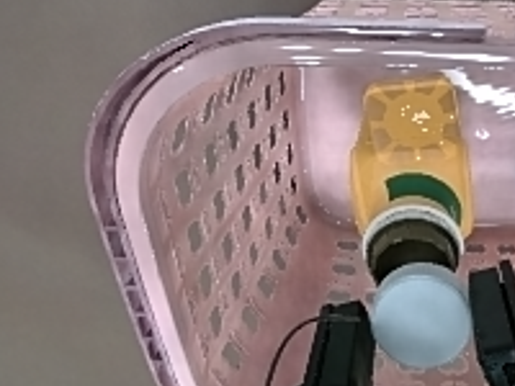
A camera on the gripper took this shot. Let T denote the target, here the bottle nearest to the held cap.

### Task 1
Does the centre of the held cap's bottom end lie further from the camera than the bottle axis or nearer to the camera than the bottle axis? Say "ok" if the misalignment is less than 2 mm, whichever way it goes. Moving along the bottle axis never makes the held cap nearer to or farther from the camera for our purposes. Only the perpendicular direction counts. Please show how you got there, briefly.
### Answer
Leading end at (423, 309), bottle at (412, 270)
Gap along the axis ≈ 9.4 mm
Pushed straight on, it lands at (422, 293)
Its miss has a component of 23.1 px further from the camera
Scale that way ≈ 1.95 px/mm
Offset = 23.1 / 1.95 = 11.8 mm
Answer: Further

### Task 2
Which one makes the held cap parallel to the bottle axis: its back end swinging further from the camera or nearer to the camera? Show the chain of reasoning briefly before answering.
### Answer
Leading end at (423, 309)
10 mm back along its center line: (421, 320)
If it were straight, that would be at (423, 328)
The difference has a component of 6.4 px nearer to the camera
At about 1.97 px/mm, that's 6.4 / 1.97 = 3.2 mm
Its back end leans asin(3.2 / 10) = 19° that way, so its leading end points further from the camera
Answer: Further

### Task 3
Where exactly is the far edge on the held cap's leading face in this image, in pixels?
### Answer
(422, 355)

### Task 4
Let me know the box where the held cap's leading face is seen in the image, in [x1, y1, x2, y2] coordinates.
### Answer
[373, 262, 473, 355]

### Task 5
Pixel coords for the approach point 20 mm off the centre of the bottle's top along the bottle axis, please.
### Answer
(413, 305)

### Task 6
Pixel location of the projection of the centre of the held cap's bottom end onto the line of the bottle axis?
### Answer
(412, 286)
